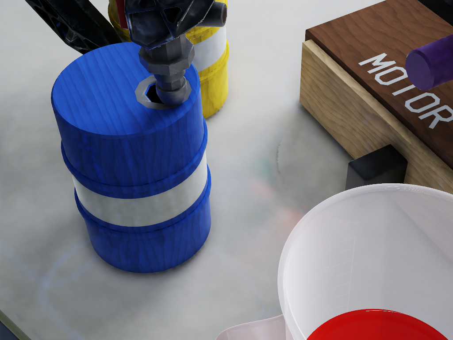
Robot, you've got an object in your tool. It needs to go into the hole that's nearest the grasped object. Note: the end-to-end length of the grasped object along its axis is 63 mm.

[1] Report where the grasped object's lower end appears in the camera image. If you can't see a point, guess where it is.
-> (172, 97)

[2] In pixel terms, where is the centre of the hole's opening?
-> (163, 90)

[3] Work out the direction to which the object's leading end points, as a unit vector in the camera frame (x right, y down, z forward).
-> [0.05, 0.69, 0.73]

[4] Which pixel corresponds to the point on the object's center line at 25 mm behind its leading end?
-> (165, 46)

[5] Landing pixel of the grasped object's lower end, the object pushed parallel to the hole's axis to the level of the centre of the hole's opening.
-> (173, 99)

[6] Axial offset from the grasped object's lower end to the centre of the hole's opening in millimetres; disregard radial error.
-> 1.0 mm

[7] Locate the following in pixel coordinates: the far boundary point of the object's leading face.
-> (171, 89)

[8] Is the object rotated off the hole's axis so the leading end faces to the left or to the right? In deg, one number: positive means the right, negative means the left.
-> 1

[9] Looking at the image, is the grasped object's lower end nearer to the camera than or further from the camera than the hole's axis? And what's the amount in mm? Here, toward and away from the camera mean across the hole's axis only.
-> Nearer, 6.2 mm

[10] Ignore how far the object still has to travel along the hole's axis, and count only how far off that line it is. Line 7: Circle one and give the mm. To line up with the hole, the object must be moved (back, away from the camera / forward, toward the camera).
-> Back, away from the camera, 6.2 mm

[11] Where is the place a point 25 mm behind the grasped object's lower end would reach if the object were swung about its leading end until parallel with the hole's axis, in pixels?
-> (166, 45)
